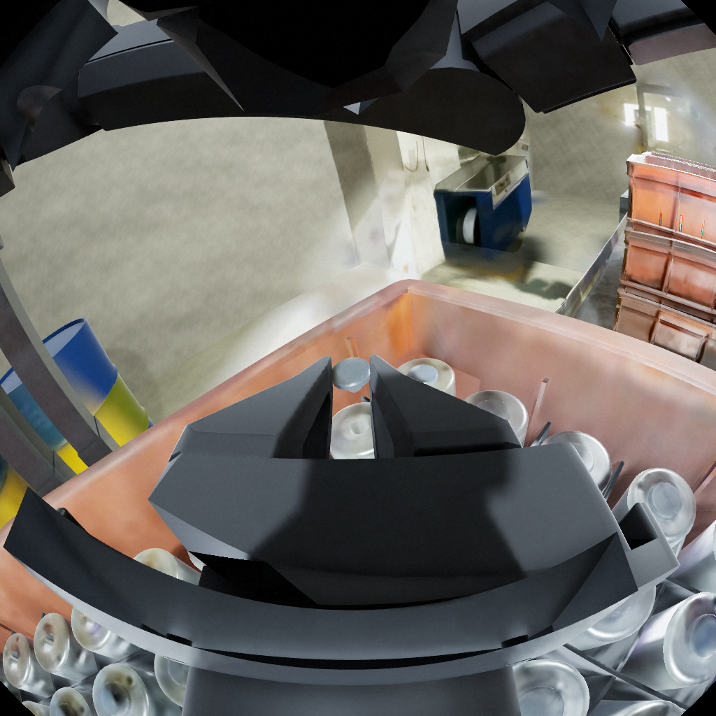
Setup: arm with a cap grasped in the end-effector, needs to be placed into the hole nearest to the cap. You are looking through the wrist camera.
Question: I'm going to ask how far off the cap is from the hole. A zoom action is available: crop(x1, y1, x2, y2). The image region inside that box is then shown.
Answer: crop(280, 320, 420, 460)
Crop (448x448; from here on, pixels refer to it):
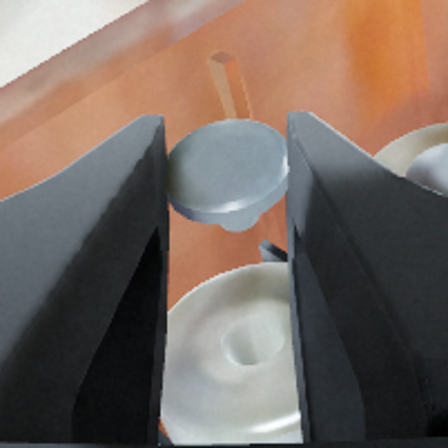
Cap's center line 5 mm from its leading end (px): [231, 188]
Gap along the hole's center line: 26 mm
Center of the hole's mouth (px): [252, 340]
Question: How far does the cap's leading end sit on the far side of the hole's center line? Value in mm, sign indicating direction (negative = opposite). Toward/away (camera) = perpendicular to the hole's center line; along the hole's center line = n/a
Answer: -4
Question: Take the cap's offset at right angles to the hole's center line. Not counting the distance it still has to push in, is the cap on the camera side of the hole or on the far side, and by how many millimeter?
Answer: On the camera side, 4 mm.
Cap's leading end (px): [239, 216]
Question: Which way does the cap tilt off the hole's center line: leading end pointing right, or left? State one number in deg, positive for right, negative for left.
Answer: -1
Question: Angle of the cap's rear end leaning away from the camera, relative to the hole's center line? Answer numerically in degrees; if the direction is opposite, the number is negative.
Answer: -6
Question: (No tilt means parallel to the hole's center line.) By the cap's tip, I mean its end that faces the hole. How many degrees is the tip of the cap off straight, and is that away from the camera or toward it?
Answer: 6°, away from the camera
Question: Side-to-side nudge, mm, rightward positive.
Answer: -3 mm
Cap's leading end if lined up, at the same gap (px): [210, 206]
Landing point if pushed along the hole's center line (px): [279, 351]
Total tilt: 6°
